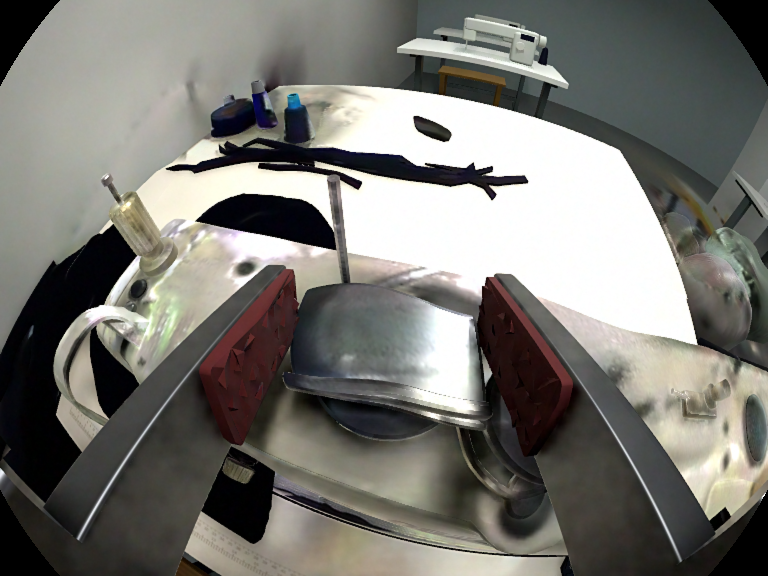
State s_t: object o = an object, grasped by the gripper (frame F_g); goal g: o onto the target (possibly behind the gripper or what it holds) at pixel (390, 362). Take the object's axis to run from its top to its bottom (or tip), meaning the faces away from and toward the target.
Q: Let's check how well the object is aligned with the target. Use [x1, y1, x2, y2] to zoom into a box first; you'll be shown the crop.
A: [200, 220, 550, 570]
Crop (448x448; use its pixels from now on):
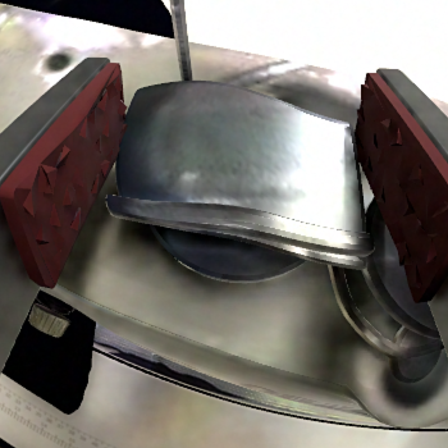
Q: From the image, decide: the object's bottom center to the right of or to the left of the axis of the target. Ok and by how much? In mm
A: left, 0.2 mm
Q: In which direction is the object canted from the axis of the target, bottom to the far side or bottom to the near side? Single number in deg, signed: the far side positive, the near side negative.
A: 1
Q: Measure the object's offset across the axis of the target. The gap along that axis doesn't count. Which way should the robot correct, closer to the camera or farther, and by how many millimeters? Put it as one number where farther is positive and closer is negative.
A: -1.8 mm
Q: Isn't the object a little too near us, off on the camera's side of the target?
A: No
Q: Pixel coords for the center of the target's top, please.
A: (243, 181)
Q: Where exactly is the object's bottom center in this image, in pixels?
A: (243, 163)
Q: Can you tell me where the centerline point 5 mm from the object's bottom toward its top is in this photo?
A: (244, 153)
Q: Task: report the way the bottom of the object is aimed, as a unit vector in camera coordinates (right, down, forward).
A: [-0.01, 0.56, 0.83]
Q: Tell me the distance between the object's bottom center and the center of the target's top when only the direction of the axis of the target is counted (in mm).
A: 4.8 mm
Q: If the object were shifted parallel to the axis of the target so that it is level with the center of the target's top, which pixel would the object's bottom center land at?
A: (243, 173)
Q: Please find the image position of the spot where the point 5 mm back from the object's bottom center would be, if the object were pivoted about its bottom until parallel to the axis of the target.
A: (244, 153)
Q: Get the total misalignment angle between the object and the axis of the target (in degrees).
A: 1 deg
